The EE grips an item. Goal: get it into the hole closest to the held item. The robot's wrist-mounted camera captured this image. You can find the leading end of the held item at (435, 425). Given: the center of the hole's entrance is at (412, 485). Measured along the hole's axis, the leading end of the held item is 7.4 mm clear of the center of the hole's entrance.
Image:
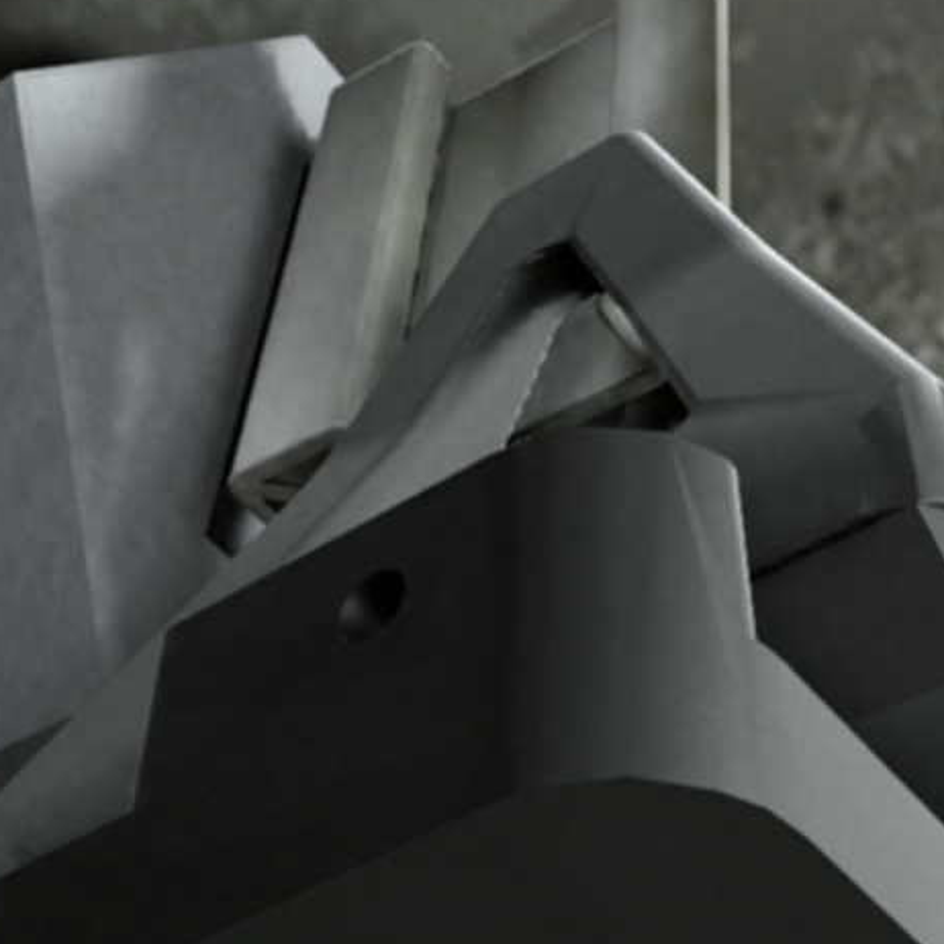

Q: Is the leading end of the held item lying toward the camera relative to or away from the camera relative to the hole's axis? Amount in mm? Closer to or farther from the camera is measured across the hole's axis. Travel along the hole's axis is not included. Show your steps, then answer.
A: Leading end at (435, 425), hole at (412, 485)
Gap along the axis ≈ 7.4 mm
Pushed straight in, it lands at (375, 454)
Its miss has a component of 20.1 px toward the camera
Scale that way ≈ 4.66 px/mm
Offset = 20.1 / 4.66 = 4.3 mm
Final answer: toward, 4.3 mm
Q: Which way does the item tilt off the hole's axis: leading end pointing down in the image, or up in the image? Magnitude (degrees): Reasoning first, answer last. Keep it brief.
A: Leading end at (435, 425)
30 mm back along its center line: (688, 302)
If it were straight, that would be at (691, 299)
The difference has a component of 2.0 px down in the image
At about 10.56 px/mm, that's 2.0 / 10.56 = 0.2 mm
Its back end leans asin(0.2 / 30) = 0° that way
Final answer: 0°
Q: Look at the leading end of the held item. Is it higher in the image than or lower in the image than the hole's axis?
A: higher
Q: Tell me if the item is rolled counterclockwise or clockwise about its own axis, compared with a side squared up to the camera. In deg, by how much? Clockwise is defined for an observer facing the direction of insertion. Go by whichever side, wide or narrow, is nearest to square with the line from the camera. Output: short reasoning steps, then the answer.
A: Across its leading end, its midline runs from (277, 265) to (572, 564)
Square to the camera, that would run from (329, 207) to (540, 642)
So it's rolled about 35° counterclockwise
Final answer: counterclockwise, 35°
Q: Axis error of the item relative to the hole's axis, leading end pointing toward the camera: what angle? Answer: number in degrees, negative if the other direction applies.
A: -2
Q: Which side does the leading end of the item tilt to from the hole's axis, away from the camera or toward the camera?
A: away
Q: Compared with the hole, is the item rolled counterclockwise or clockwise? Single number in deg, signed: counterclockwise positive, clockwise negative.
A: 2
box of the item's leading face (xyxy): [219, 93, 585, 788]
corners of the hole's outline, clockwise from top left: (305, 161), (558, 450), (530, 843), (204, 535)
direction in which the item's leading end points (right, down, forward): [-0.84, 0.41, 0.35]
